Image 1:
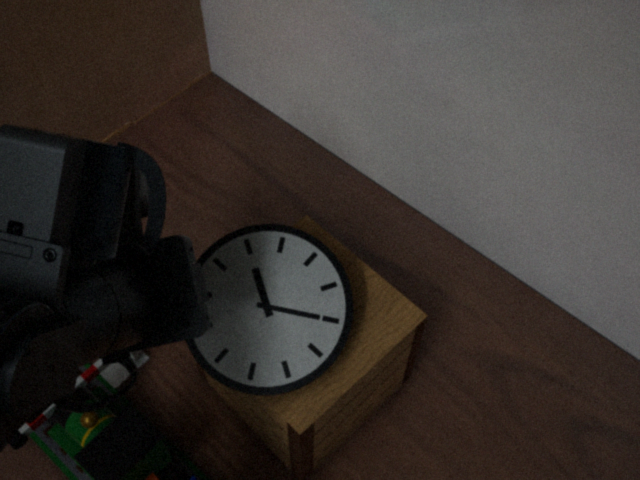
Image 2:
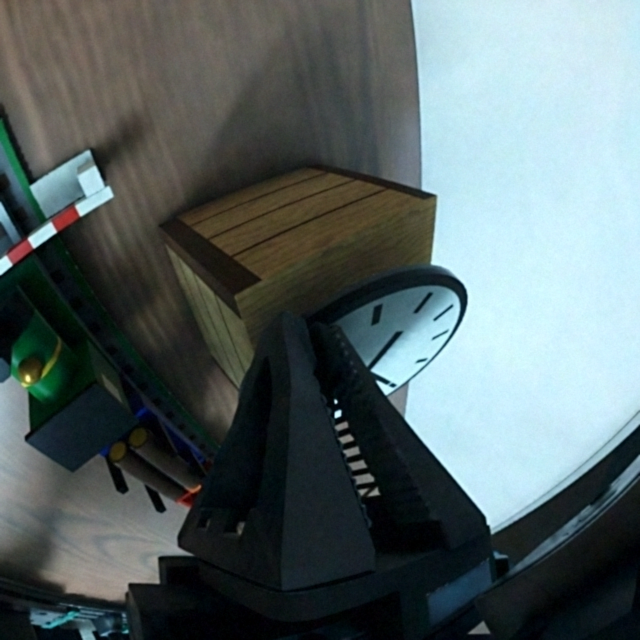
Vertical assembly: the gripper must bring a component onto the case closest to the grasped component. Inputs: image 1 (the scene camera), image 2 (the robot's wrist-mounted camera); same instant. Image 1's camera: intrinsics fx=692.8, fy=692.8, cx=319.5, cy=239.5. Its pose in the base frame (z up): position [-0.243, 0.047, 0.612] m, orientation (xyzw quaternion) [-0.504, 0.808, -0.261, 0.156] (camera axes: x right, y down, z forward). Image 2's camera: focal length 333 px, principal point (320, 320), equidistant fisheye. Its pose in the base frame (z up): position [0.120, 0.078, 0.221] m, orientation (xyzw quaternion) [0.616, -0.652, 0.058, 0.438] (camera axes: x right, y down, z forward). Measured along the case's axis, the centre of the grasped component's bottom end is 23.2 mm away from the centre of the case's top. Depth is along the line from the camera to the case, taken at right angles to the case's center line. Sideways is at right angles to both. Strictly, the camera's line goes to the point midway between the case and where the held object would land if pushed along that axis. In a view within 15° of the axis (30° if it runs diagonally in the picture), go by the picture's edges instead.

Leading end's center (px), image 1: (267, 308)
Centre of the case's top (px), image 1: (303, 313)
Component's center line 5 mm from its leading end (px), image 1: (267, 307)
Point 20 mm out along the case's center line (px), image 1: (303, 300)
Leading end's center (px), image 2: (359, 361)
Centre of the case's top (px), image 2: (363, 333)
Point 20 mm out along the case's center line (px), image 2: (386, 349)
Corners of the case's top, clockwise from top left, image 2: (233, 295), (438, 194), (419, 350), (291, 454)
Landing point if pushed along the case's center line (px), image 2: (330, 339)
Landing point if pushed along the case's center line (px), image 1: (269, 322)
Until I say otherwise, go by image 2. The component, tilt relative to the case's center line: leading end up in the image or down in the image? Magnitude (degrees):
Up, 20 degrees
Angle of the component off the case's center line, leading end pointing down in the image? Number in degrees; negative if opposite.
-20
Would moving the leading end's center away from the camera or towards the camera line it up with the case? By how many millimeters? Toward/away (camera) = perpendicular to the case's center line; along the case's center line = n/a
Away, 26 mm
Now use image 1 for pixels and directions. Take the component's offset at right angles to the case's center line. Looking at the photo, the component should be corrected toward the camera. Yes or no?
No
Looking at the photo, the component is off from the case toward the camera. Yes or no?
Yes
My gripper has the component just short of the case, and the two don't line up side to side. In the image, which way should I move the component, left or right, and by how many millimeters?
Right, 29 mm
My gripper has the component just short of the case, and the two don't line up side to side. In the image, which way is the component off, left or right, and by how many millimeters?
Left, 29 mm
